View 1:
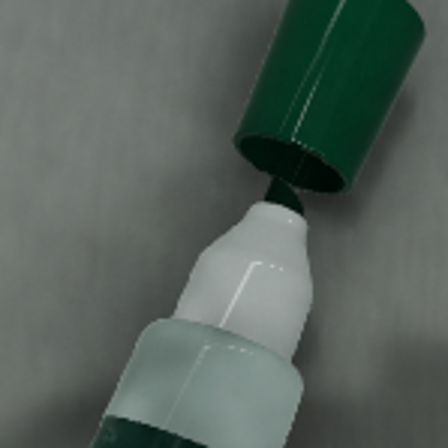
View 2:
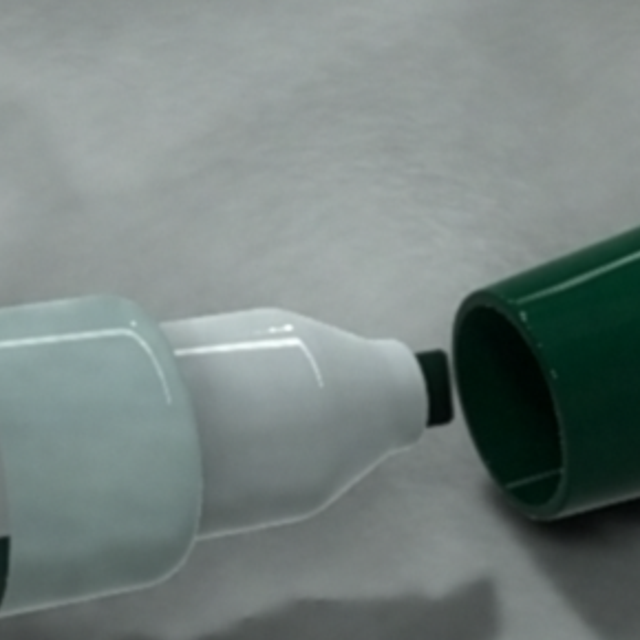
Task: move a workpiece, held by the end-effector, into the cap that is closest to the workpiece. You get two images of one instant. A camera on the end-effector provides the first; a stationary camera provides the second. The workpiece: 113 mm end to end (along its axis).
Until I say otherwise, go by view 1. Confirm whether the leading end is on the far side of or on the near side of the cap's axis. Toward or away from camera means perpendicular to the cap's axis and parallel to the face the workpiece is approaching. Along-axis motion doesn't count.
near side

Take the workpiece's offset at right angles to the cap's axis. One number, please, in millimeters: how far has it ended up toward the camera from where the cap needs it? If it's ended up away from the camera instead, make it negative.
+2.6 mm

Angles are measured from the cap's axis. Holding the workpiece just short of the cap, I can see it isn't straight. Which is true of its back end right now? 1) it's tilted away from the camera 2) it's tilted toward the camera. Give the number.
2

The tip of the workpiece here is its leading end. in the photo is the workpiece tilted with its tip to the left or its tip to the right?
left

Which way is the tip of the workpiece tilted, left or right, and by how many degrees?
Left, 2.6 degrees

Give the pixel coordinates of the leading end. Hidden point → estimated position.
[284, 181]

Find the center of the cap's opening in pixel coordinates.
[291, 165]

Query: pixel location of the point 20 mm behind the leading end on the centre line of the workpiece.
[223, 335]

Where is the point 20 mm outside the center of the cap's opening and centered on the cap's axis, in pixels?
[223, 315]

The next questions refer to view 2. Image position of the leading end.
[459, 381]

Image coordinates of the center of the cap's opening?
[507, 406]

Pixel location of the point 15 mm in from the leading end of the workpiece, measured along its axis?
[245, 418]

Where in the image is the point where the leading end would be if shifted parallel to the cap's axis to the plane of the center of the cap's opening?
[502, 368]

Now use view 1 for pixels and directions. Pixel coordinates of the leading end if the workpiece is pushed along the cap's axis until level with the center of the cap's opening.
[294, 158]

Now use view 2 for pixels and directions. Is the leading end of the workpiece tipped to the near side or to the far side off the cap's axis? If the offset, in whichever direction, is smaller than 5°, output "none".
far side

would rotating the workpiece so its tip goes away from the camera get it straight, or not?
no

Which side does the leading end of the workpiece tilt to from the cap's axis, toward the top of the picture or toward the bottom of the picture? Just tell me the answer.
down

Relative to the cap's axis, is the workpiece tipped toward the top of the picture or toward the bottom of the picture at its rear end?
up
